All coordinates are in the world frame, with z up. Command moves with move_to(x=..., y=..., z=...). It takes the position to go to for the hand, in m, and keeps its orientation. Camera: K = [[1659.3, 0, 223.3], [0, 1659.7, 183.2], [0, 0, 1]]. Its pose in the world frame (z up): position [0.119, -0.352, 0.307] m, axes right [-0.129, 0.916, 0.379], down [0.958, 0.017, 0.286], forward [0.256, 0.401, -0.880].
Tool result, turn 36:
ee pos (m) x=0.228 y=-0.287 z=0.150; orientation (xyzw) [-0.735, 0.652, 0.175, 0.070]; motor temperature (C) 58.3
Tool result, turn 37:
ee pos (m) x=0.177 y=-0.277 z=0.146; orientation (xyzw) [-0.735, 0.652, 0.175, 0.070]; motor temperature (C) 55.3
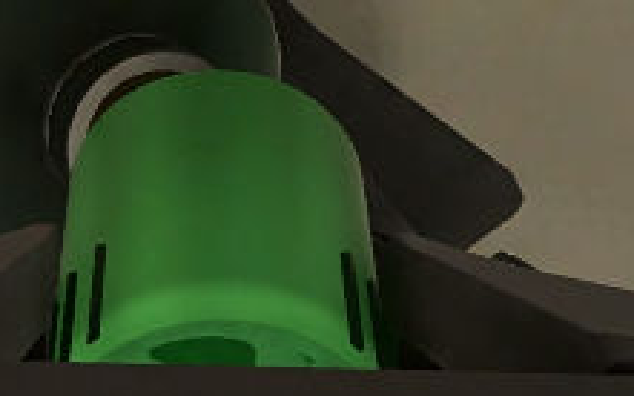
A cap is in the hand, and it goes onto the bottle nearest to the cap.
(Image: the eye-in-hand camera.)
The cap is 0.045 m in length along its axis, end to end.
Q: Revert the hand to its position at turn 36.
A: move_to(x=0.228, y=-0.287, z=0.150)

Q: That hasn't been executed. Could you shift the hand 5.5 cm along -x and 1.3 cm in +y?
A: move_to(x=0.122, y=-0.264, z=0.146)

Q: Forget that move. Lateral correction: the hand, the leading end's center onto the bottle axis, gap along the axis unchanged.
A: move_to(x=0.176, y=-0.277, z=0.146)
